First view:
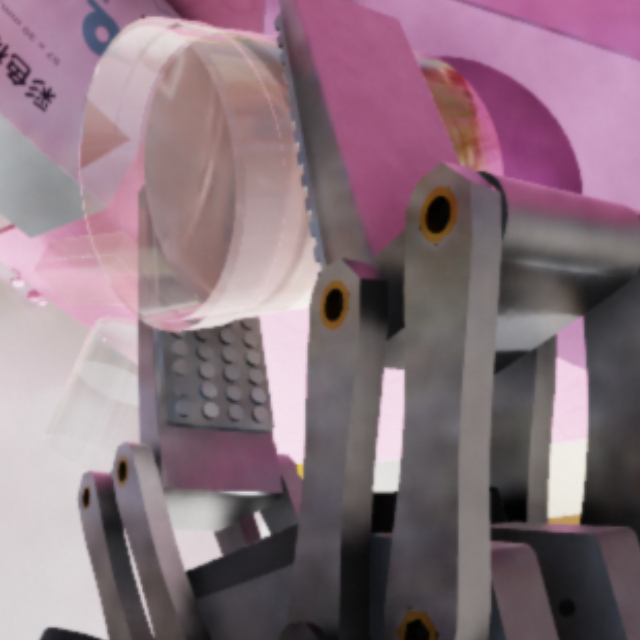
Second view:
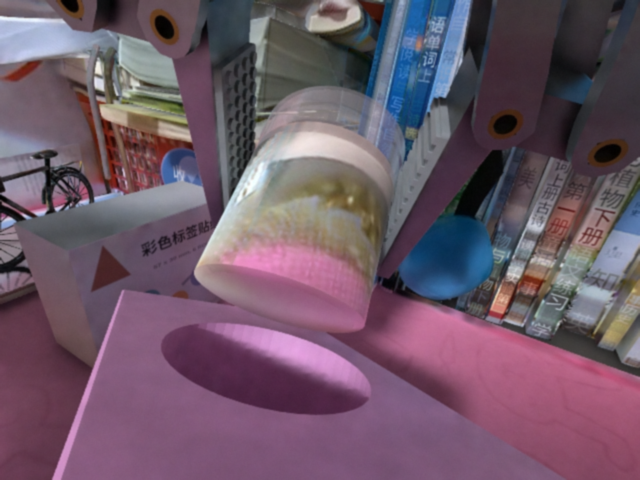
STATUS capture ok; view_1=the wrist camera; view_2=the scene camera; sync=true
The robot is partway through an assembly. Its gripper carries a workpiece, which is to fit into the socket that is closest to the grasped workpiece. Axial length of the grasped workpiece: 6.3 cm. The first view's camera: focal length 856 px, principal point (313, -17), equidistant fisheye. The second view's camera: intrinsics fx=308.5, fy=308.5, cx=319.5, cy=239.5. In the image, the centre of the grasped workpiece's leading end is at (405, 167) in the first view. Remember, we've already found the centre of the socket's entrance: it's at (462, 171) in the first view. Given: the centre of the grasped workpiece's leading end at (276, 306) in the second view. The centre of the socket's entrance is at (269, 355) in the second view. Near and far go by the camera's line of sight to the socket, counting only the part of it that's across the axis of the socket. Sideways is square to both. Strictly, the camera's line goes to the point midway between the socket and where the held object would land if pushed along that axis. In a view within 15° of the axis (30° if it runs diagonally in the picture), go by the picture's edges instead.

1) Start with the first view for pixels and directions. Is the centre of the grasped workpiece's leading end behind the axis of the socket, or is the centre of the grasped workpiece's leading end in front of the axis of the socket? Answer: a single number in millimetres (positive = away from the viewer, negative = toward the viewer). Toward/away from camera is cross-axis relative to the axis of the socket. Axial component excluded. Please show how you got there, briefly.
The first view: leading end at (405, 167), socket at (462, 171)
The second view: leading end at (276, 306), socket at (269, 355)
Let g be the gap along the axis, d the offset away from the first view's camera, and s the offset downward in the first view
s ≈ -8.1 mm
In the first view it looks 9.1 mm out along the axis: 0.59 g + 0.81 d + 0.03 s = 9.1
In the second view it looks 13.5 mm out along the axis: 0.96 g + 0.06 d - 0.29 s = 13.5
Solving: g = 11.4 mm, d = 3.2 mm
=> +3.2

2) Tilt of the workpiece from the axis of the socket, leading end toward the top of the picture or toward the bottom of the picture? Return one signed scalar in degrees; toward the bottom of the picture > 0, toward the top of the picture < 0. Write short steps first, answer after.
Leading end at (405, 167)
50 mm back along its center line: (209, 171)
If it were straight, that would be at (252, 267)
The difference has a component of 104.4 px toward the top of the picture
At about 5.68 px/mm, that's 104.4 / 5.68 = 18.4 mm
Its rear end leans asin(18.4 / 50) = 22° that way, so its leading end points toward the bottom of the picture
=> +22

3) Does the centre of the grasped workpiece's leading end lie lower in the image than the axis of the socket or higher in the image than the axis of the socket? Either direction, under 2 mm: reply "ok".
Higher
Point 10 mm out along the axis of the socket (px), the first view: (440, 188)
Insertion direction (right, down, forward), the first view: [0.60, -0.19, 0.78]
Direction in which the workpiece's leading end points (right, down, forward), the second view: [-0.28, 0.86, -0.44]
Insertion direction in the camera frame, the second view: [-0.24, 0.97, -0.08]
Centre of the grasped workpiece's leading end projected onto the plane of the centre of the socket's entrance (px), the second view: (266, 345)
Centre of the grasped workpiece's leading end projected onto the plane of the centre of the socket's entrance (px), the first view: (431, 149)
